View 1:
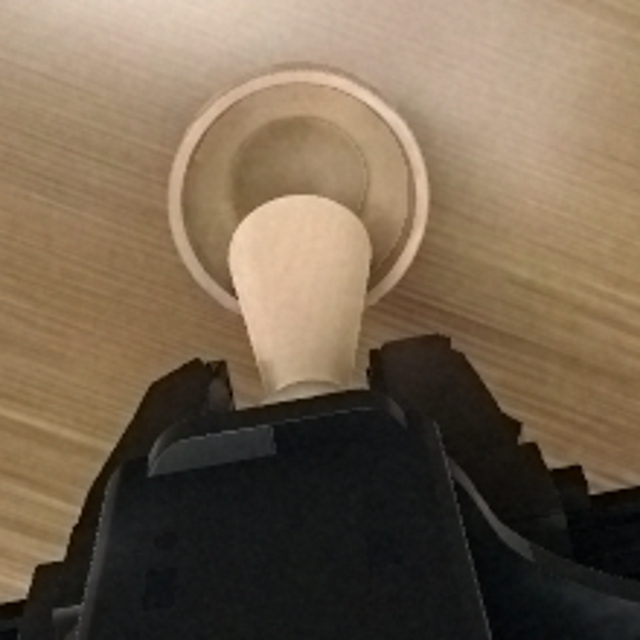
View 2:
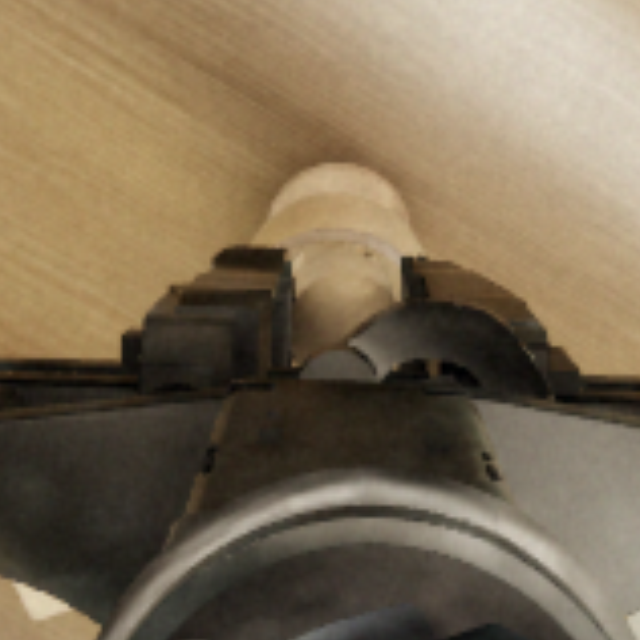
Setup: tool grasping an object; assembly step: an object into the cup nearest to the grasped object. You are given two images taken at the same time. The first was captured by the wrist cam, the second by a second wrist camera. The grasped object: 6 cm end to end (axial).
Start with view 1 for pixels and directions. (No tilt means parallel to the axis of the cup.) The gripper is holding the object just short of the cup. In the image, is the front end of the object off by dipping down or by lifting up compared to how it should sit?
up
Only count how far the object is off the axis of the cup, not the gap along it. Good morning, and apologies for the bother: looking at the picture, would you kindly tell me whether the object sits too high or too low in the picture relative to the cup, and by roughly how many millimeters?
Too low, by 8.9 mm
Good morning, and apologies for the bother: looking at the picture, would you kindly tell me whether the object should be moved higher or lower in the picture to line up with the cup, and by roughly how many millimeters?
Higher, by 8.9 mm
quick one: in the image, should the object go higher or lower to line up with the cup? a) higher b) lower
a
